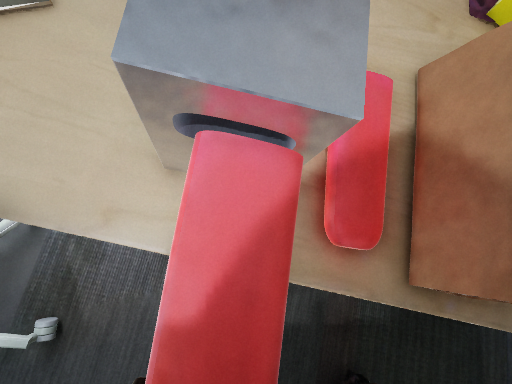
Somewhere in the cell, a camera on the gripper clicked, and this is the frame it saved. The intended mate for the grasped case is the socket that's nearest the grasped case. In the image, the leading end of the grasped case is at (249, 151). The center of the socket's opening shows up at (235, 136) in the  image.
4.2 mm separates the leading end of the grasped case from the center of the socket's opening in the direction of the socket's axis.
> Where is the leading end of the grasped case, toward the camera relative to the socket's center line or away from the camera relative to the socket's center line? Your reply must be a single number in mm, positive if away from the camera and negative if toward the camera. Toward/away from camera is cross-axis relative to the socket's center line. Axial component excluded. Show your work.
Leading end at (249, 151), socket at (235, 136)
Gap along the axis ≈ 4.2 mm
Pushed straight in, it lands at (251, 141)
Its miss has a component of 2.5 px away from the camera
Scale that way ≈ 1.04 px/mm
Offset = 2.5 / 1.04 = 2.4 mm
Answer: 2.4
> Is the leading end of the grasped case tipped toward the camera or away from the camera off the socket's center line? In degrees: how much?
Away, 7°
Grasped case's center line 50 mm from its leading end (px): (228, 286)
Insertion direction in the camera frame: [0.14, -0.97, 0.22]
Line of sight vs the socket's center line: 66°
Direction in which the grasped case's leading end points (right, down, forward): [0.13, -0.93, 0.34]
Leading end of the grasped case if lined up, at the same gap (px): (233, 146)
